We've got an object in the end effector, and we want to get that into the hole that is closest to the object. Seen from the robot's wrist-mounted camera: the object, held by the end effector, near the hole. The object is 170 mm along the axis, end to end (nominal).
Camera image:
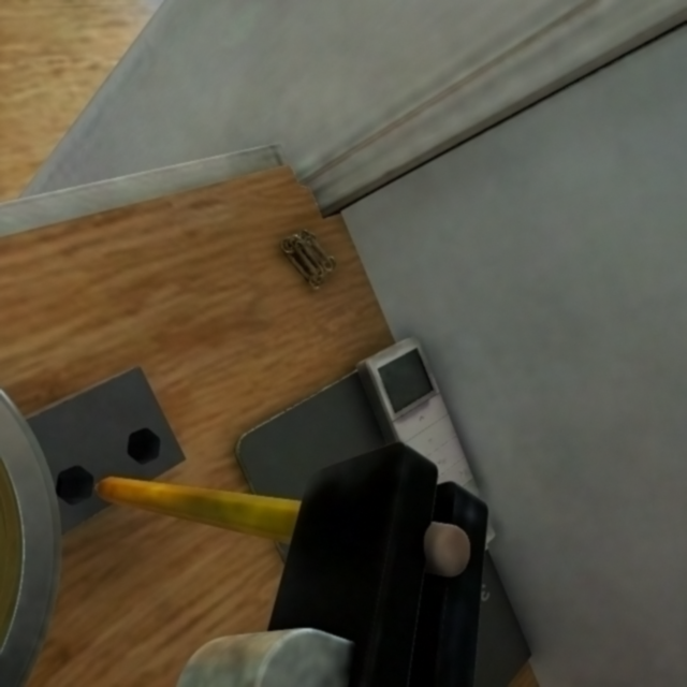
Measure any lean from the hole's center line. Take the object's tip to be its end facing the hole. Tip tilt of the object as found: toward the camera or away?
As found, the tip is tilted 4° away from the camera.

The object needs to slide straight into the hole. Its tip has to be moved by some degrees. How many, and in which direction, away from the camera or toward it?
4 degrees, toward the camera.

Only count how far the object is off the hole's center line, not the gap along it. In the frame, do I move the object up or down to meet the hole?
up

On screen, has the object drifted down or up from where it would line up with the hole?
Down

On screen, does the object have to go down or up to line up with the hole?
Up

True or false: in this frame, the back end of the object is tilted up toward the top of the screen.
False

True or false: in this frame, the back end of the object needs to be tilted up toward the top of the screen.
True

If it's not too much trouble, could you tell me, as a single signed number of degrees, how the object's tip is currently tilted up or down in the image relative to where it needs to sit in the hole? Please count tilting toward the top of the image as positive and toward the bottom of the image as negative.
+4°

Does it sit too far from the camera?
Yes.

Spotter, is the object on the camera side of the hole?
No

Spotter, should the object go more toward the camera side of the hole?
Yes
